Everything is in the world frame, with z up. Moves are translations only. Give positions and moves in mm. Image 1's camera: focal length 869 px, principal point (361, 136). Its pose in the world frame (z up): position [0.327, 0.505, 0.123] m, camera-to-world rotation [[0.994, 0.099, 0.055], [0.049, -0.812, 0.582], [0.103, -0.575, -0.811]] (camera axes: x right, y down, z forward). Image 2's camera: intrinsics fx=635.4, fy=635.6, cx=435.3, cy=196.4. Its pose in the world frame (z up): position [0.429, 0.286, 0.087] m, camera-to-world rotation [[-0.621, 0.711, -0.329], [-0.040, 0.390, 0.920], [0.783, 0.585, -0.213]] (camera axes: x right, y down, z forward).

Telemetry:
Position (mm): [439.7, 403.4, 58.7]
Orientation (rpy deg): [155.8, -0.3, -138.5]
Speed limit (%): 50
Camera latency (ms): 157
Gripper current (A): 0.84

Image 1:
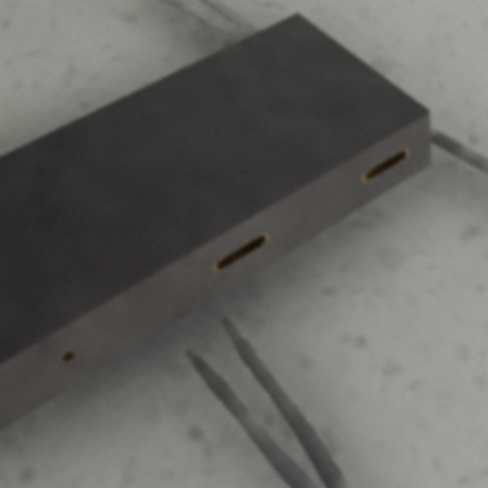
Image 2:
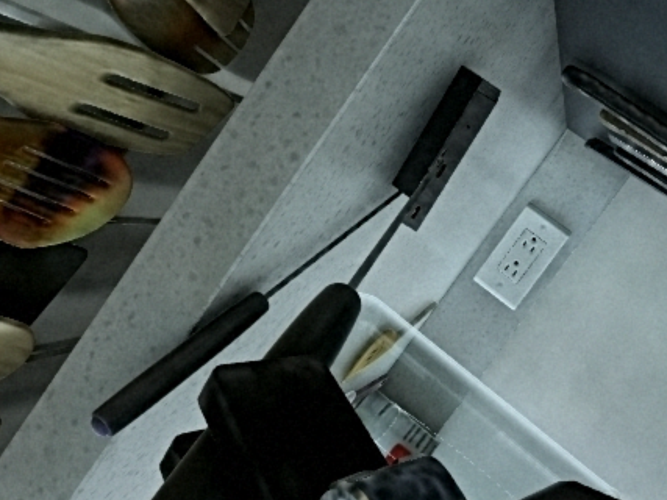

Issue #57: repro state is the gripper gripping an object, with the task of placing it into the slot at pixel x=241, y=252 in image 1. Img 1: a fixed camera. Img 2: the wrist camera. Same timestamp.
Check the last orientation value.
[155.8, -0.3, -138.5]
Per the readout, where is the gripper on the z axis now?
58.7
